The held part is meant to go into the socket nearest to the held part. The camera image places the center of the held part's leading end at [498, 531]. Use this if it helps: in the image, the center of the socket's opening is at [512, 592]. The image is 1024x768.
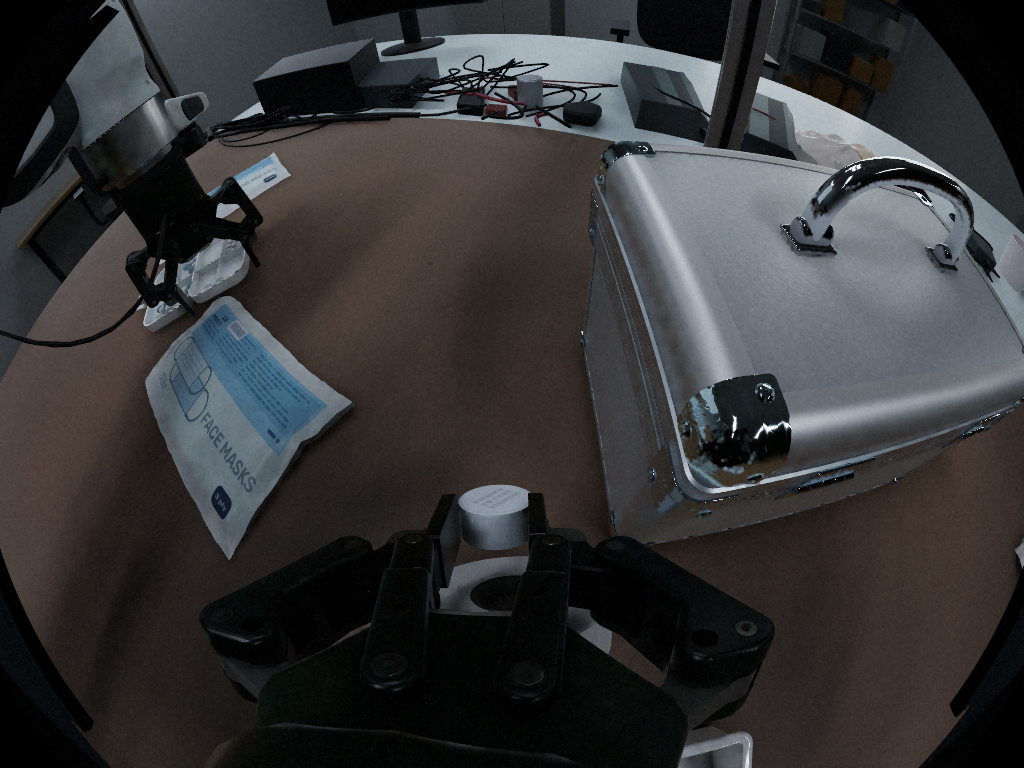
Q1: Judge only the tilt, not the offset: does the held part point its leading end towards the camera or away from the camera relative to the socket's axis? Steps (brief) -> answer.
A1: Leading end at [498, 531]
10 mm back along its center line: [496, 510]
If it were straight, that would be at [496, 509]
The difference has a component of 1.1 px towards the camera
At about 0.66 px/mm, that's 1.1 / 0.66 = 1.7 mm
Its back end leans asin(1.7 / 10) = 10° that way, so its leading end points away from the camera
Answer: Away
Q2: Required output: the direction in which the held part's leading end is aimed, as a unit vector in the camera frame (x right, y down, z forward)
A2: [0.05, 0.99, 0.13]
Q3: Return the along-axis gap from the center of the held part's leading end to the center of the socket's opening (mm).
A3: 29.5 mm
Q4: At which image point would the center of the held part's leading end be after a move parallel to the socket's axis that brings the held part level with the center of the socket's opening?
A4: [502, 593]
